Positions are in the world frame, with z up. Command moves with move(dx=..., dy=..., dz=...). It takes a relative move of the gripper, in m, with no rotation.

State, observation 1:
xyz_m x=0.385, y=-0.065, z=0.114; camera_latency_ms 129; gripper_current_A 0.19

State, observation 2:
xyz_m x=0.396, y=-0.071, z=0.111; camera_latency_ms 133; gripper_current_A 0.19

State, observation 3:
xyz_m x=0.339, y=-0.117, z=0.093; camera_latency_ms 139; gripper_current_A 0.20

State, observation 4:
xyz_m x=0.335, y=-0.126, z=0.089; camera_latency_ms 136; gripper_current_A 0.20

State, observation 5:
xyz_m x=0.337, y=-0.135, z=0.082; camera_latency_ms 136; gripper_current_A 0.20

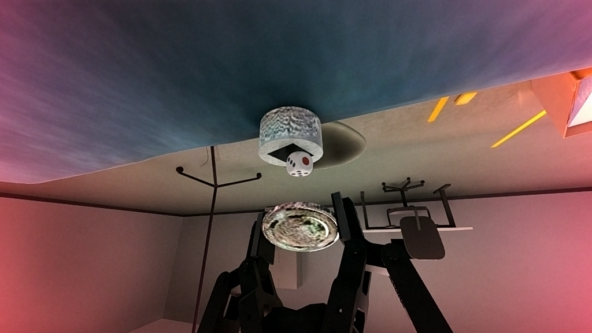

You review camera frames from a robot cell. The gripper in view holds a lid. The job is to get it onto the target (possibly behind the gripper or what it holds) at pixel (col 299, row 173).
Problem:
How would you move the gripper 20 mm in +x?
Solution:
move(dx=0.020, dy=0.000, dz=0.000)
